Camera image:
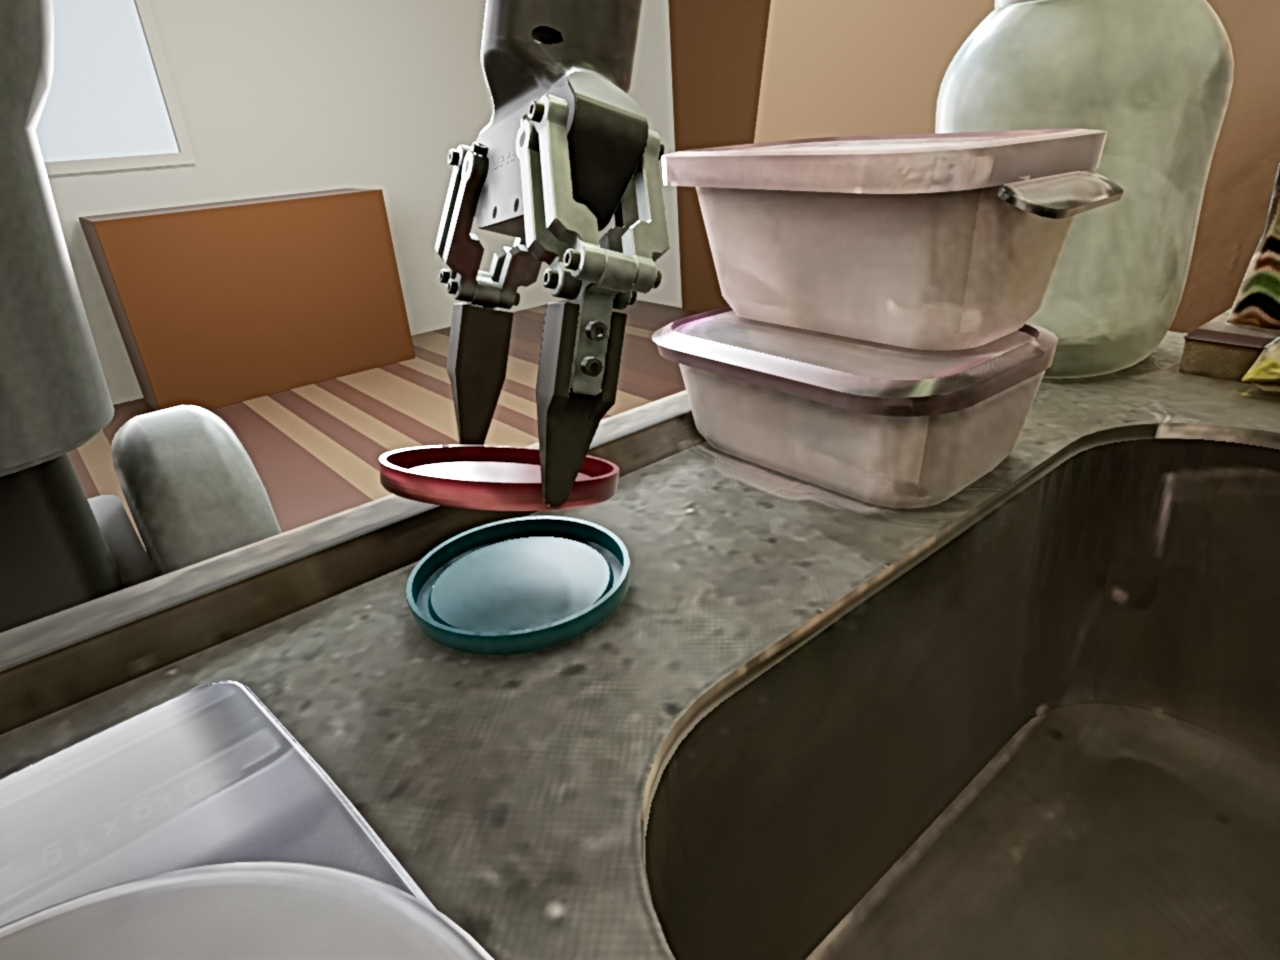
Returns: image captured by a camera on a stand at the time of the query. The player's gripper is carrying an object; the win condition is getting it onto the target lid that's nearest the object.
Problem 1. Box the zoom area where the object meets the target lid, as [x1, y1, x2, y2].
[280, 290, 750, 760]
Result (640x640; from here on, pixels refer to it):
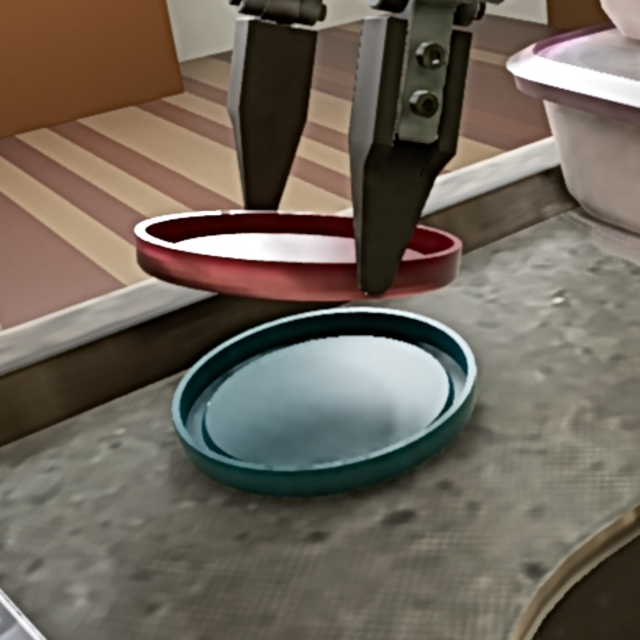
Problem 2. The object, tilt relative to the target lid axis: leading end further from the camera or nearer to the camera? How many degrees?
Nearer, 14 degrees
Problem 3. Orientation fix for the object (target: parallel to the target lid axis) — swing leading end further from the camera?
Yes
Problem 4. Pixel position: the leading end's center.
x=301, y=267
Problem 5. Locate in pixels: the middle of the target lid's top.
x=325, y=378
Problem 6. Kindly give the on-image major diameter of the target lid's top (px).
308 px
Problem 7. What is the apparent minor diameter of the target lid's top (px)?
156 px
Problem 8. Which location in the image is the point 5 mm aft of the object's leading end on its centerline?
x=302, y=248
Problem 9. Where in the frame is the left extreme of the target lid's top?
x=170, y=406
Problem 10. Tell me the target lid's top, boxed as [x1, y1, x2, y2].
[171, 307, 476, 470]
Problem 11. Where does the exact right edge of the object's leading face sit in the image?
x=455, y=272
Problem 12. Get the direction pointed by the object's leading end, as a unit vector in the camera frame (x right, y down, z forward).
[-0.07, 0.98, 0.16]
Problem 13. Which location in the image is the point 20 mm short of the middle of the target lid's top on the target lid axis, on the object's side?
x=315, y=313
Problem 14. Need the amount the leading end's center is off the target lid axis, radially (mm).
1.7 mm
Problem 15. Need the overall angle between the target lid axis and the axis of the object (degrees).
18 degrees
